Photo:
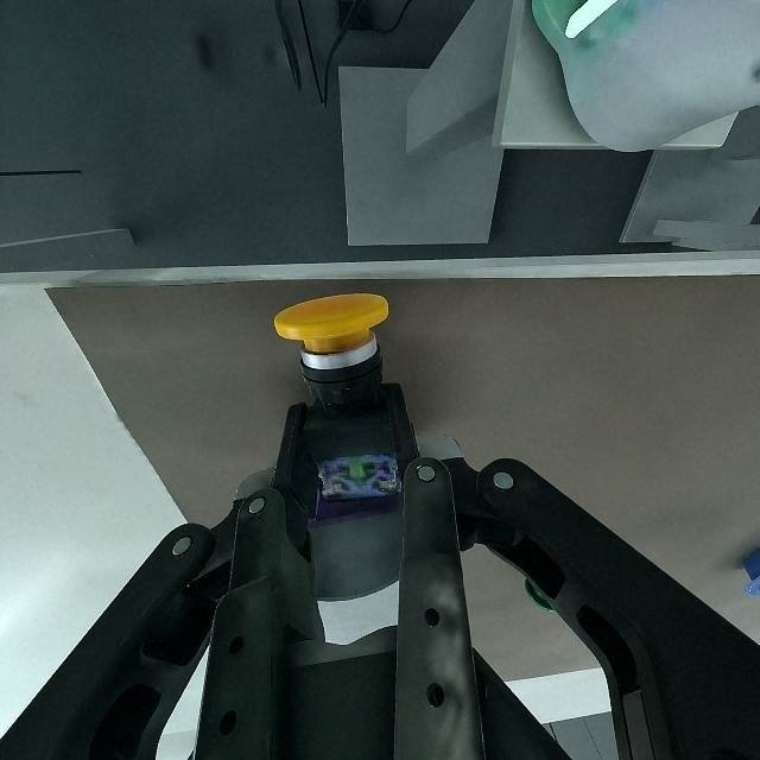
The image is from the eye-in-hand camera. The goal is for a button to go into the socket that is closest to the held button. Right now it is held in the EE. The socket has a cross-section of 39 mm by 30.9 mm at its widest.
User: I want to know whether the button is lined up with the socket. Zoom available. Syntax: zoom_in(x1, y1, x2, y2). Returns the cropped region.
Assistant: zoom_in(160, 170, 540, 550)
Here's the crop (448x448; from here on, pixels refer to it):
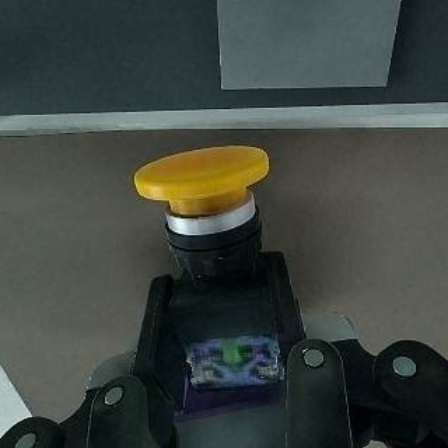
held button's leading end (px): [242, 360]
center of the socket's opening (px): [220, 371]
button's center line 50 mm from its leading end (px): [218, 245]
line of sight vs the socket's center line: 39.3°
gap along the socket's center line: 6.9 mm
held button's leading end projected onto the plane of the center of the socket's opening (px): [244, 371]
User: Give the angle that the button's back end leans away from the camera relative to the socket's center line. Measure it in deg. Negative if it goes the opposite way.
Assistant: 5.5
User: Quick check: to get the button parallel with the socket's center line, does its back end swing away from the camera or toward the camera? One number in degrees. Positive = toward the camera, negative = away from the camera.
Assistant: 5.5
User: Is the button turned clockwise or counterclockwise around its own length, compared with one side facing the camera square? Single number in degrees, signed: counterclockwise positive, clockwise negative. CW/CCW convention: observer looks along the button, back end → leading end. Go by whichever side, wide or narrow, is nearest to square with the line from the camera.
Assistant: -12.4
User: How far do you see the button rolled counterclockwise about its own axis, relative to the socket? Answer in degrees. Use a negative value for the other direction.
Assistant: -10.2
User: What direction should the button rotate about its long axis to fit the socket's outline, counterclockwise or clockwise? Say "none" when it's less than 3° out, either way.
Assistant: counterclockwise
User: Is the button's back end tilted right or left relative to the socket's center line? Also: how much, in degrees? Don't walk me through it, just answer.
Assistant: left, 1.0°
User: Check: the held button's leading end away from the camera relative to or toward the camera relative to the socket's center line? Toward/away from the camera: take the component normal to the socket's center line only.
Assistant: toward
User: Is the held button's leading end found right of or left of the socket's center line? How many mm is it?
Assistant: right, 9.1 mm
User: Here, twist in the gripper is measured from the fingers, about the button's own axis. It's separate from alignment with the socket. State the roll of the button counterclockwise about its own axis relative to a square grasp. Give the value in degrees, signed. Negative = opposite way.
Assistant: -4.4
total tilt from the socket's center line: 5.5°
